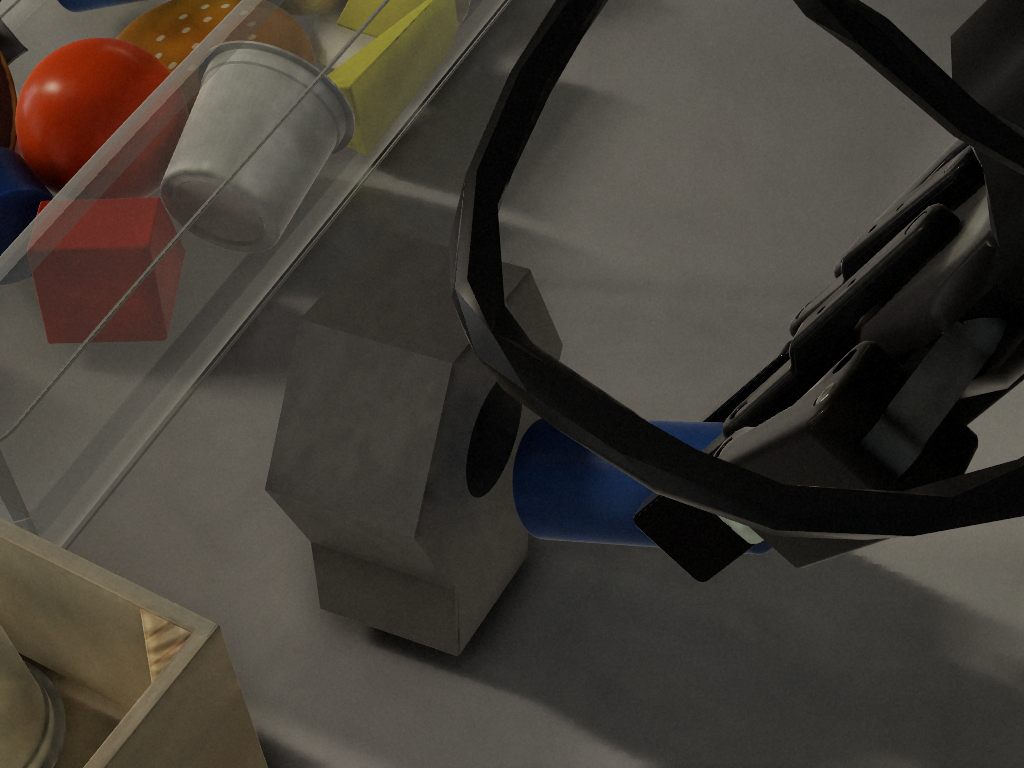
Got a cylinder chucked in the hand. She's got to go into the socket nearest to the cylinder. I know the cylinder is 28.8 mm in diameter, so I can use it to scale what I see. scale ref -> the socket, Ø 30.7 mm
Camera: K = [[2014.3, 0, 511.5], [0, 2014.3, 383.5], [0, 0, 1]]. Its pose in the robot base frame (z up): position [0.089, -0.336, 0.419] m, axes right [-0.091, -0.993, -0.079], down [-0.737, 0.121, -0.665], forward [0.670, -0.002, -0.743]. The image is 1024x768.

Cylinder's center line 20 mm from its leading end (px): [617, 481]

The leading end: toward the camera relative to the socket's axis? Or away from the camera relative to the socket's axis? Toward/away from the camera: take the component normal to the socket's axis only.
Away

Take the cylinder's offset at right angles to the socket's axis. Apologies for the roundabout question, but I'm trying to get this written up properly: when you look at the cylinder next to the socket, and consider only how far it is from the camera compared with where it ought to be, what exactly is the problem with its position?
It's too far from the camera

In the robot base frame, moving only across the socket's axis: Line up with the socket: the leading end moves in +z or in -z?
+z
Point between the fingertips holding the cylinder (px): [700, 503]
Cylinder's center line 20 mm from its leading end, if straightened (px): [620, 501]

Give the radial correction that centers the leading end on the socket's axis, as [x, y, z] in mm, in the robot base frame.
[3.0, -1.7, 6.0]
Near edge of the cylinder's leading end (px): [510, 471]
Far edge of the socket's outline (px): [514, 441]
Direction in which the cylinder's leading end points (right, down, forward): [-0.85, -0.02, 0.52]
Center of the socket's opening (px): [494, 435]

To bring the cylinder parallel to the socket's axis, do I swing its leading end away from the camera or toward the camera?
Toward

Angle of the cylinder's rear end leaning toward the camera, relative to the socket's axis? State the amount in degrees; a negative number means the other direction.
13

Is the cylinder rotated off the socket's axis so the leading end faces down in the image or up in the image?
Down
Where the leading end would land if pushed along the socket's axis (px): [490, 461]
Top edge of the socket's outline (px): [513, 373]

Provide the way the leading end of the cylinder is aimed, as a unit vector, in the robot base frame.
[0.44, 0.84, -0.31]
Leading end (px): [542, 477]
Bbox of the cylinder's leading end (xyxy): [510, 416, 572, 539]
